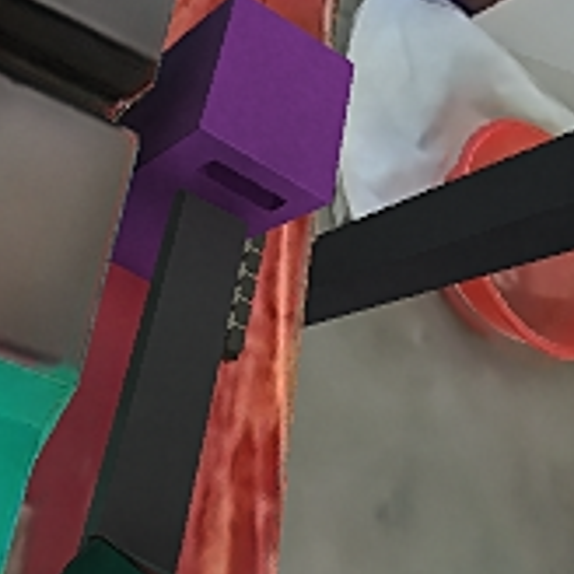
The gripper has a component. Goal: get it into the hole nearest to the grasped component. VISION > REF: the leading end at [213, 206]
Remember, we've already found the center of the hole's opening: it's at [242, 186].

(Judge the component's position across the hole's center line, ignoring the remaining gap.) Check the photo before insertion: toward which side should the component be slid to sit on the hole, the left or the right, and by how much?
The right, 4.8 mm

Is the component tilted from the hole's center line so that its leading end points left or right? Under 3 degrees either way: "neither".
neither

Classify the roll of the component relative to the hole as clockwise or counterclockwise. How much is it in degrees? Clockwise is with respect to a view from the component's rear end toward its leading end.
1 degree counterclockwise

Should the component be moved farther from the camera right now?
No

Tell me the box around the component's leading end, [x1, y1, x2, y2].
[174, 187, 248, 226]

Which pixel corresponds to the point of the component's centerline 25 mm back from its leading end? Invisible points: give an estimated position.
[187, 316]

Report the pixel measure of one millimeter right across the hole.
5.0

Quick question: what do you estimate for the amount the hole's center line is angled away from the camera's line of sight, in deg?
59

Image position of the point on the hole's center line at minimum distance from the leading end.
[240, 196]

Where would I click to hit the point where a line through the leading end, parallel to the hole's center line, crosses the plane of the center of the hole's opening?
[215, 197]
